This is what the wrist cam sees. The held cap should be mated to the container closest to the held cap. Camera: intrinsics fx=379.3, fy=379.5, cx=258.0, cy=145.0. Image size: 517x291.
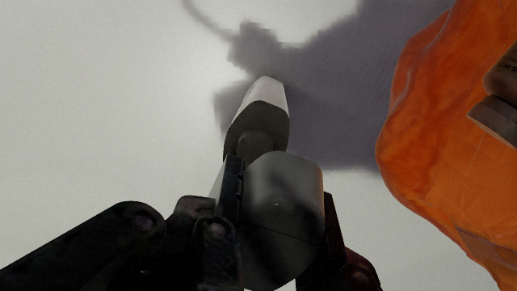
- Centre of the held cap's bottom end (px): [272, 201]
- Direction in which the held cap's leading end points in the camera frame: [0.07, -0.60, 0.80]
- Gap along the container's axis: 49.4 mm
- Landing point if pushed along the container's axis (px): [272, 155]
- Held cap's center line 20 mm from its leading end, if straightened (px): [271, 229]
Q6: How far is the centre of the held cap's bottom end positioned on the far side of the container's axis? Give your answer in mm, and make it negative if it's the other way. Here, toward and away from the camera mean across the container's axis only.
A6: 0.7
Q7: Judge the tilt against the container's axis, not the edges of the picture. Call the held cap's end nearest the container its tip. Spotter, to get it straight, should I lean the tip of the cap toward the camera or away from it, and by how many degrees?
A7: Away from the camera, 19°
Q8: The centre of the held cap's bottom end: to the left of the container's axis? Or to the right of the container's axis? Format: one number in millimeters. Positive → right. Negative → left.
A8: 8.9
